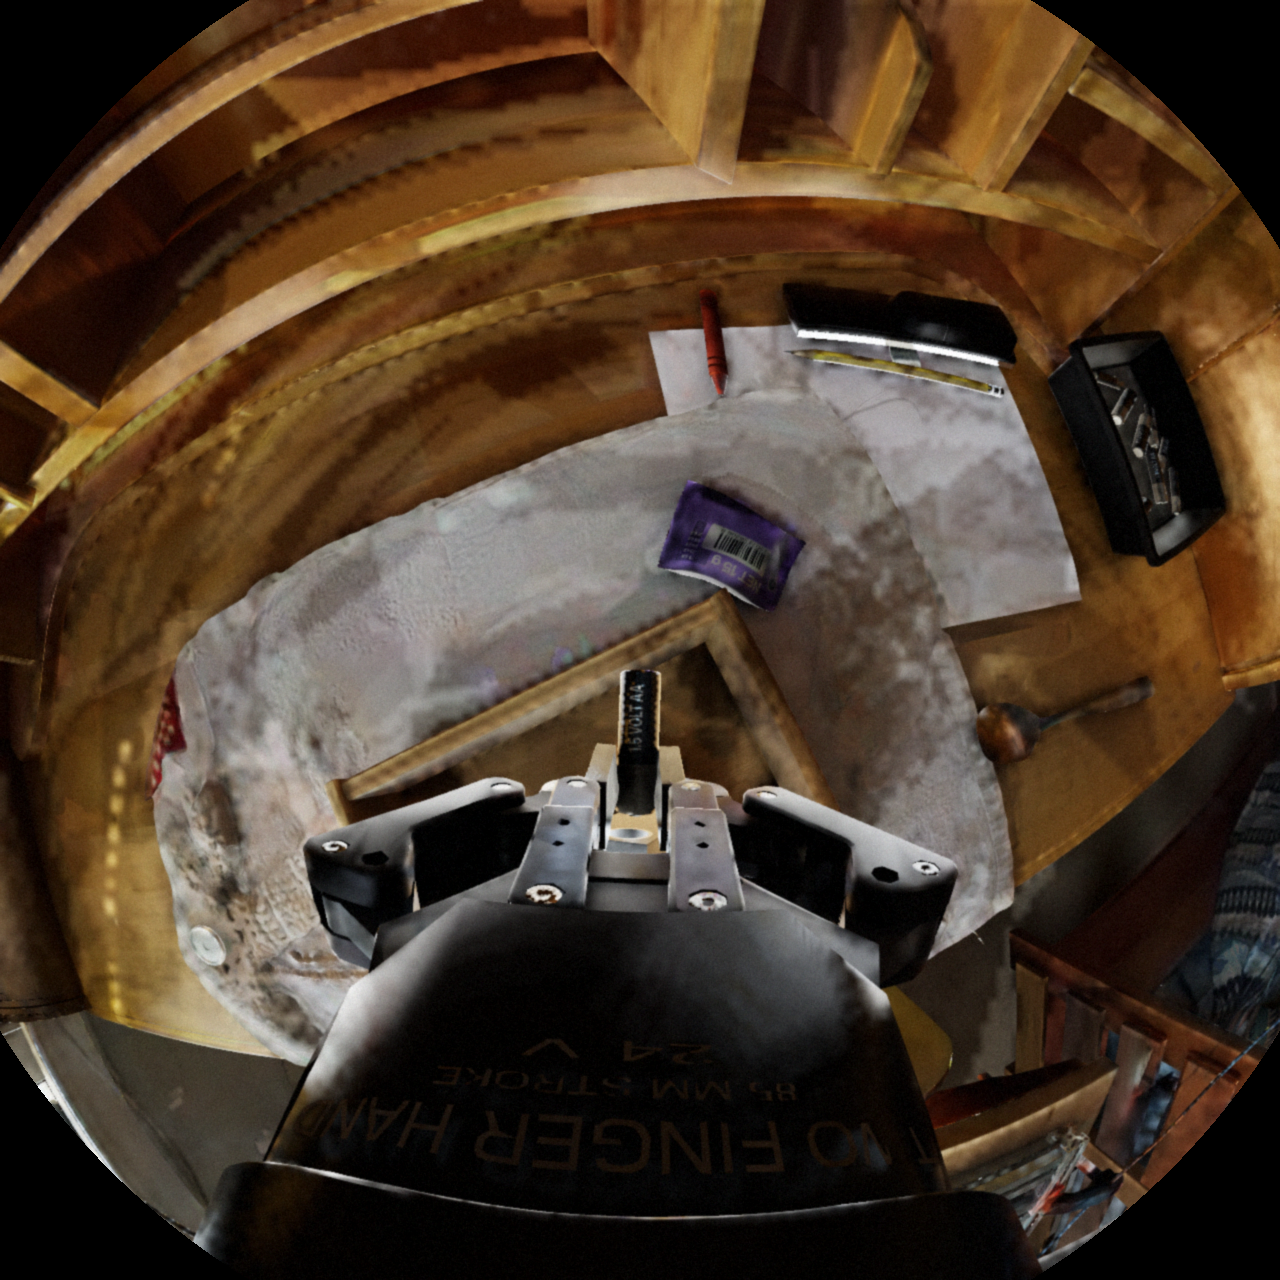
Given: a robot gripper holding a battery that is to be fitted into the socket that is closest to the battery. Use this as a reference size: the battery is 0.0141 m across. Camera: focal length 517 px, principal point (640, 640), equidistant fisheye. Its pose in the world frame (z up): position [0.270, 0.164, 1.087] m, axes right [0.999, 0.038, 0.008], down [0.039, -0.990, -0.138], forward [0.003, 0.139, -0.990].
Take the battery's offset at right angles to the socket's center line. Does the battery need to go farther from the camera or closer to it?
Farther from the camera, by 6.0 mm.

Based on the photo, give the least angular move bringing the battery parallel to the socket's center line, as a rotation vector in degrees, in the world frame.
[3, 0, 1]

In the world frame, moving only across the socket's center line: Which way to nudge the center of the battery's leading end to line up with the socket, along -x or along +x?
-x

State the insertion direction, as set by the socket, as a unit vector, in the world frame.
[0.02, -1.00, 0.00]

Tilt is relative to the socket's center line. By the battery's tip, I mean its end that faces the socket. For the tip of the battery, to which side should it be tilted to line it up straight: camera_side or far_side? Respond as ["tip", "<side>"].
["tip", "far_side"]

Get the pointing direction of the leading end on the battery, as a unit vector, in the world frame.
[0.00, -1.00, 0.05]

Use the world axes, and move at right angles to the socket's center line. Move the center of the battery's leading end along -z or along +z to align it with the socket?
-z

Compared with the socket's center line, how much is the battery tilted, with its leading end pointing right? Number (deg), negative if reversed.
-1
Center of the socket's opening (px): (627, 833)
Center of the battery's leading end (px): (635, 815)
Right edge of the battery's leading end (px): (655, 816)
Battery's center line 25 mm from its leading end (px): (638, 744)
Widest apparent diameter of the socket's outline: 41 px
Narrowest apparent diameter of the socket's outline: 9 px
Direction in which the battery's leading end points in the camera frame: [-0.03, 0.98, -0.18]
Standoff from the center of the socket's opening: 7.9 mm
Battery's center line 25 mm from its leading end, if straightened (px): (637, 744)
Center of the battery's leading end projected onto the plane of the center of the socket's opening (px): (635, 837)
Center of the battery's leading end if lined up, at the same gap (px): (628, 812)
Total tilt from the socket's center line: 3°
